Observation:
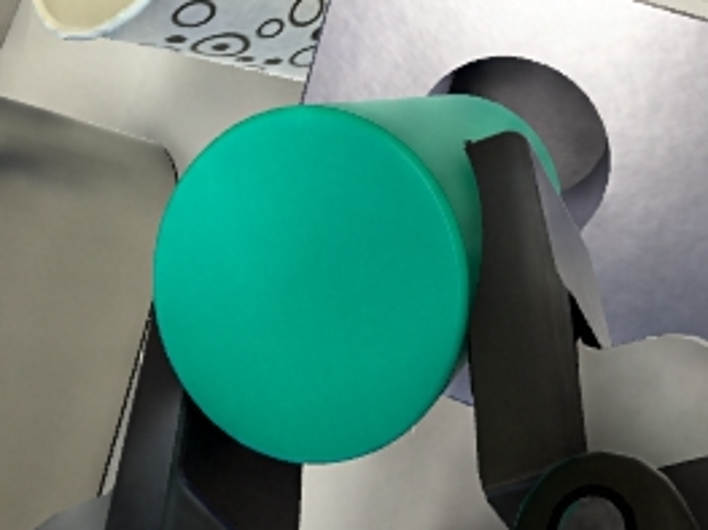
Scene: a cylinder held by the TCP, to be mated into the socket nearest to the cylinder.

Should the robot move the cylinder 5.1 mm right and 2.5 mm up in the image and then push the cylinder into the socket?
Not yet. Swing the cylinder's rear end 5 degrees right and 8 degrees down in the image, pivoting on its leading end. Then make that move, and slide it straight in.
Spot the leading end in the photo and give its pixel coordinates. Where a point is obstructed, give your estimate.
(458, 199)
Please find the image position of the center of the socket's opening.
(507, 155)
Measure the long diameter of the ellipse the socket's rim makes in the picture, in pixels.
206 px
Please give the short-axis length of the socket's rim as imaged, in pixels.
195 px
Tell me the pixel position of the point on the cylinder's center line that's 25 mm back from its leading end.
(409, 222)
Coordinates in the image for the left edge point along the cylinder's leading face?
(360, 191)
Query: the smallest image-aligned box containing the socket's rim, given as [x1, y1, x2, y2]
[409, 55, 610, 255]
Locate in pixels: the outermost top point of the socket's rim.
(507, 55)
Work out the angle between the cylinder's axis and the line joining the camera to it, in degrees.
15 degrees
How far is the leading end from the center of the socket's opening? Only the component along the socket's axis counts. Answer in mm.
Hard to tell when looking along the axis: probably 11 to 28 mm. A look from the side would help.
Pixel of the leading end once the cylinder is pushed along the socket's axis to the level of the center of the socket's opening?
(475, 169)
